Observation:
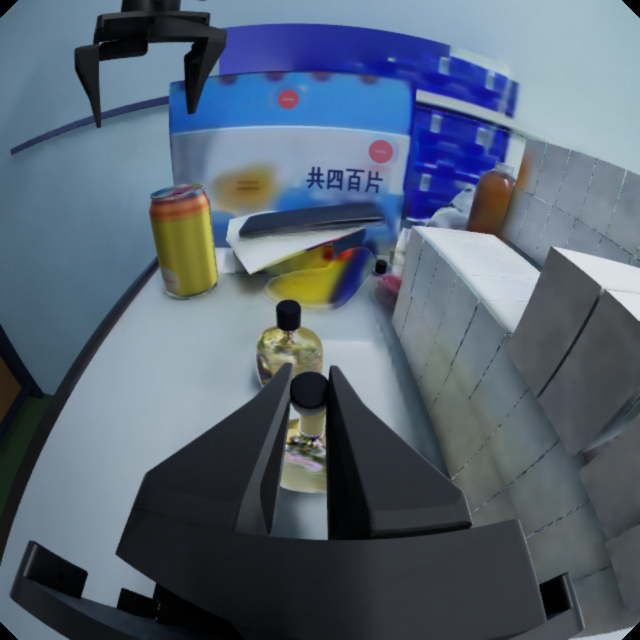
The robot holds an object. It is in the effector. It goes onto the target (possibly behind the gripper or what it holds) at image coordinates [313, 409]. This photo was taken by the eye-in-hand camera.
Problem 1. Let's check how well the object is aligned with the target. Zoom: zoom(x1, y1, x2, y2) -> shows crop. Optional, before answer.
zoom(260, 330, 360, 430)
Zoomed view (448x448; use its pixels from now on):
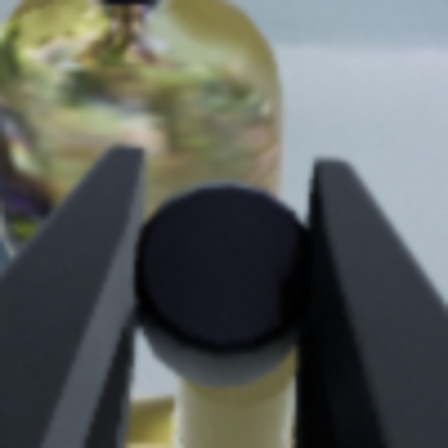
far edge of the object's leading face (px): (225, 227)
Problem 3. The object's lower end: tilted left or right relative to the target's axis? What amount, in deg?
0.9 deg left
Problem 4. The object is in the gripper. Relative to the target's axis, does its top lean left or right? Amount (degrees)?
0.9 deg right
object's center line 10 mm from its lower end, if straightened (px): (224, 234)
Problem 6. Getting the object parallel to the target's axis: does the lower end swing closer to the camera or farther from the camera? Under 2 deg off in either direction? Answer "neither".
closer
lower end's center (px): (221, 307)
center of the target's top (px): (237, 355)
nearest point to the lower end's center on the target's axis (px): (240, 311)
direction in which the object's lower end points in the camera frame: [-0.05, 0.49, 0.87]
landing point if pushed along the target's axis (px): (219, 350)
